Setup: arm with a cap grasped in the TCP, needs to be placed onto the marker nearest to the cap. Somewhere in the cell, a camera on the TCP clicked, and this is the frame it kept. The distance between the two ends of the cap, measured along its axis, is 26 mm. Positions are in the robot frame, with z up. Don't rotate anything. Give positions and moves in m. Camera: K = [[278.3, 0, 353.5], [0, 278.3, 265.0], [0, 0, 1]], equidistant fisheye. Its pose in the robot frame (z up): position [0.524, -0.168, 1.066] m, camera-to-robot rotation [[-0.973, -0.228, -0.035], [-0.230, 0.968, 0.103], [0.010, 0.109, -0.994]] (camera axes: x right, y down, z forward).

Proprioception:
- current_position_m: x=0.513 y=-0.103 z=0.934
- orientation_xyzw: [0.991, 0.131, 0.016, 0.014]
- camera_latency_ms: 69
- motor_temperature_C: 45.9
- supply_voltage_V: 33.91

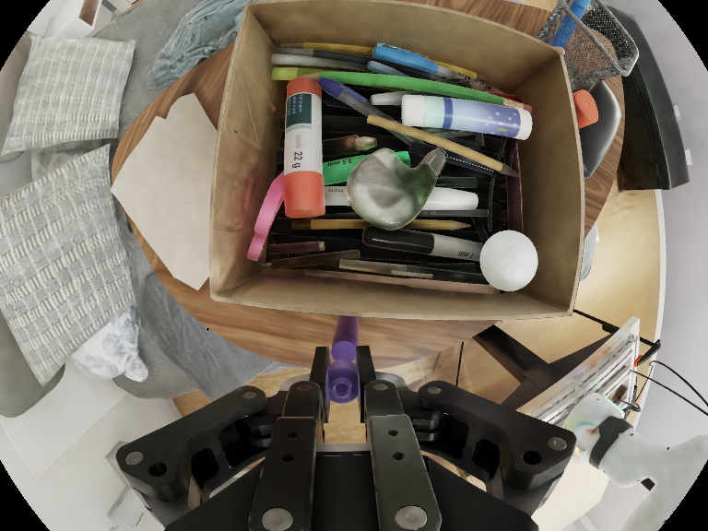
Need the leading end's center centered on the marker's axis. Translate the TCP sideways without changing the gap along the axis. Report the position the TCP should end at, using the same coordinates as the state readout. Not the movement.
x=0.513 y=-0.105 z=0.934
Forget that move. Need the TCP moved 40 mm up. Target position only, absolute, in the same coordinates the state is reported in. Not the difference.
x=0.513 y=-0.103 z=0.974
